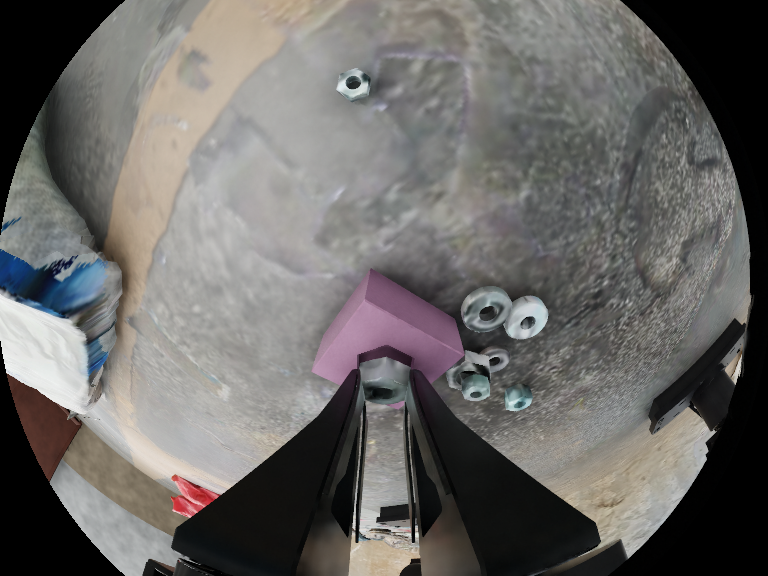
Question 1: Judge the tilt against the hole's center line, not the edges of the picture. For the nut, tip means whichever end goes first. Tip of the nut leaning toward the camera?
Yes
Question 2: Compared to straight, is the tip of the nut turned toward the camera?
Yes
